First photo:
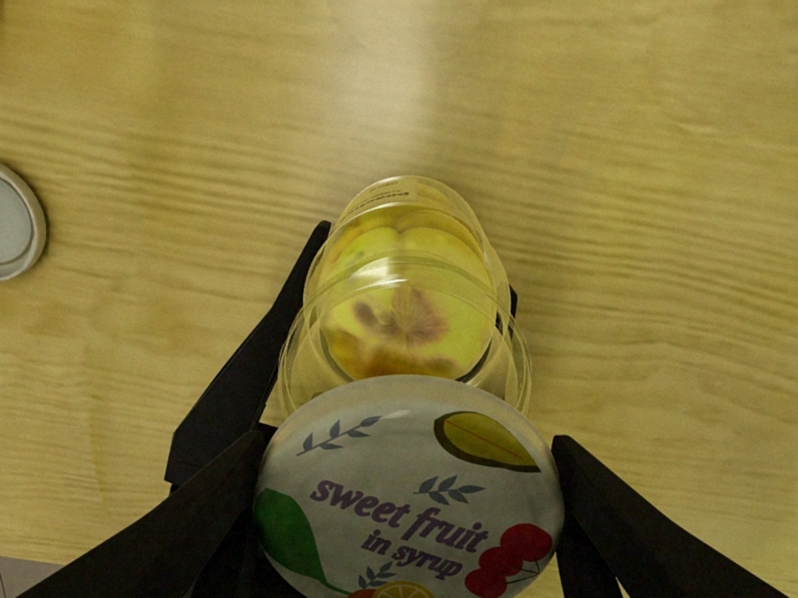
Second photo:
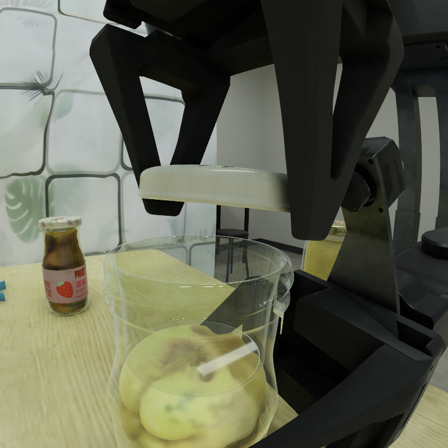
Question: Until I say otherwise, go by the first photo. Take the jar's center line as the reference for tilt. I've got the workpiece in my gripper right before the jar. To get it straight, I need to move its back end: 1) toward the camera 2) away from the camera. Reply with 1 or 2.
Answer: 1
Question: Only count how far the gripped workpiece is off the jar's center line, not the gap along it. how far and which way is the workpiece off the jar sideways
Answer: 1 mm right
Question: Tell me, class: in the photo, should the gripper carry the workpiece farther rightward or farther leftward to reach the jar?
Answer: It should carry it farther leftward.
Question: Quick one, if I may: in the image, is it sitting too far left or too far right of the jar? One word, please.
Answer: right
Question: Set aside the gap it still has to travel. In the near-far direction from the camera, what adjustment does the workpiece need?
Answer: Move it nearer the camera.
